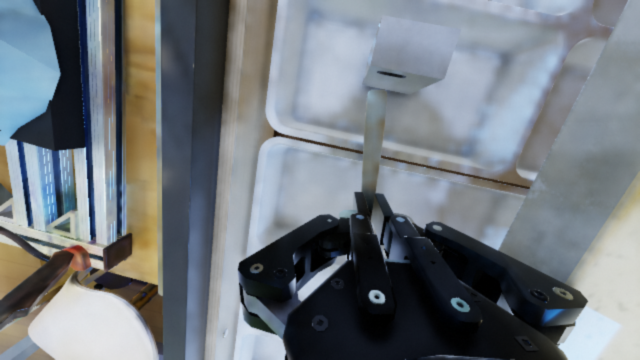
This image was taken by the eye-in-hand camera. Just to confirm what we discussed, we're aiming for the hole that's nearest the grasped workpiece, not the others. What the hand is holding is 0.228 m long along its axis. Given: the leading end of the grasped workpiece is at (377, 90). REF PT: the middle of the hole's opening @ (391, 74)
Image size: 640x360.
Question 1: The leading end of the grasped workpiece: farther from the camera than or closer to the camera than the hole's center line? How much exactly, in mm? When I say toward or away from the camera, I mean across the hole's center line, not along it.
Hard to tell from this view: probably between 15 mm closer and 2 mm closer. I'd look again from closer, or from another side.

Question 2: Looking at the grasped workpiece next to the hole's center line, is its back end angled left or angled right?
Right

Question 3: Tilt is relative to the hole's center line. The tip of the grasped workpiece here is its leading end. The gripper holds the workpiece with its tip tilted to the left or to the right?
The tip is tilted to the left.

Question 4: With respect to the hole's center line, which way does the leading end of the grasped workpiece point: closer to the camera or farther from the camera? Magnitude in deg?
7° farther

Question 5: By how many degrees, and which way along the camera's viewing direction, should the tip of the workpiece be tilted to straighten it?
7° toward the camera
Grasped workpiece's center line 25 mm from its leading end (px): (374, 125)
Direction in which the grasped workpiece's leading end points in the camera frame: [0.06, -0.99, -0.14]
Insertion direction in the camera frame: [0.20, -0.94, -0.28]
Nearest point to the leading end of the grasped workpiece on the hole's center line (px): (386, 93)
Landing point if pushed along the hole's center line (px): (382, 71)
